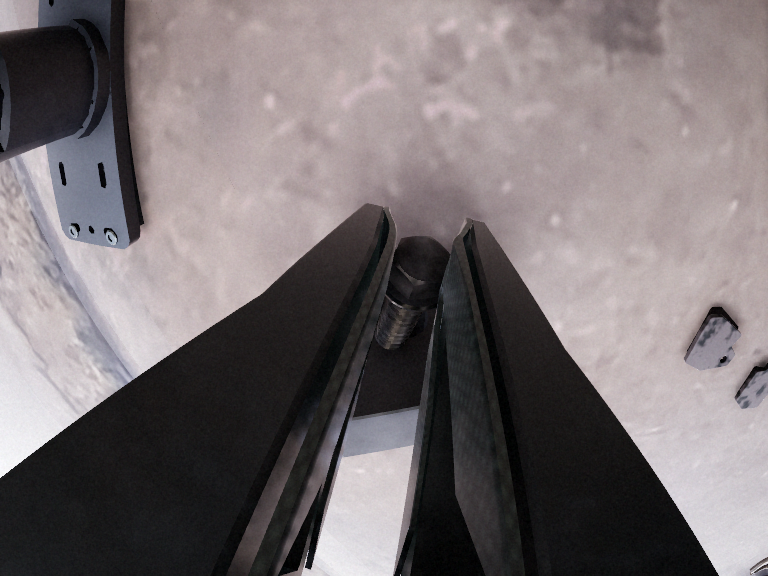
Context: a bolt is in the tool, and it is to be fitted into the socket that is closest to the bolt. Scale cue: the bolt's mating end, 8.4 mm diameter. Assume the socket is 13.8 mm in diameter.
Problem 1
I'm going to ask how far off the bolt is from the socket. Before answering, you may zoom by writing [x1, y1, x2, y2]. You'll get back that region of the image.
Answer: [320, 240, 510, 430]
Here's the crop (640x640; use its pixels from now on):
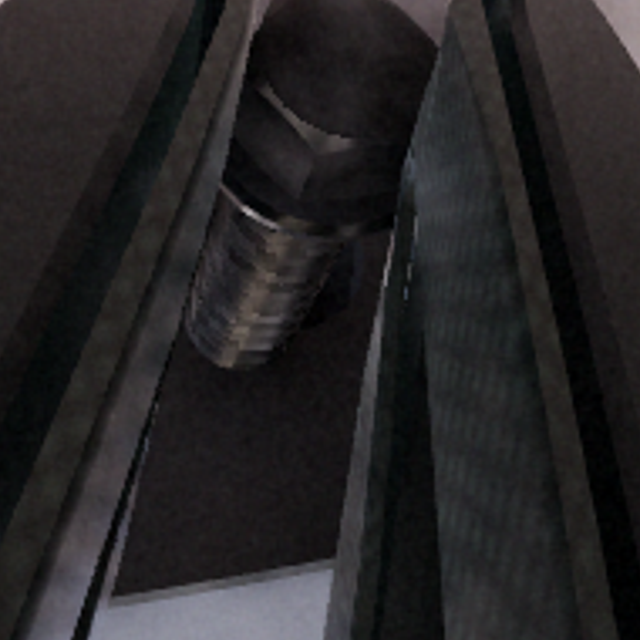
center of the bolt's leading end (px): (240, 318)
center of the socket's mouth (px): (276, 259)
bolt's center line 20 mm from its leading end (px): (295, 189)
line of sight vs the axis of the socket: 37.2 deg
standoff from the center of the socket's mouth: 0.17 cm
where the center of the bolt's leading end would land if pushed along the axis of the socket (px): (240, 331)
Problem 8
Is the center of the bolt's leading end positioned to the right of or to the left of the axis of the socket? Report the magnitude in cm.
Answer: 0.27 cm left
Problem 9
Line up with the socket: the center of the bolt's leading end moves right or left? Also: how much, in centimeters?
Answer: 0.27 cm right
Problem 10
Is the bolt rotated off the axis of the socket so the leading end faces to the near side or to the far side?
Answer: far side
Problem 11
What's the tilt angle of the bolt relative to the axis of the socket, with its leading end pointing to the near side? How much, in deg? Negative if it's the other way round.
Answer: -10.7
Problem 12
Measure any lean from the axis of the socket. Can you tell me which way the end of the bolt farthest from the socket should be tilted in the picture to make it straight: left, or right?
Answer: Left
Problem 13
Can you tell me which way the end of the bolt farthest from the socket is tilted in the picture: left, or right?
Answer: Right
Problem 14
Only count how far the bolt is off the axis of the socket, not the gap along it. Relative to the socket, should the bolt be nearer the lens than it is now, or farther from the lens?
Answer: Farther
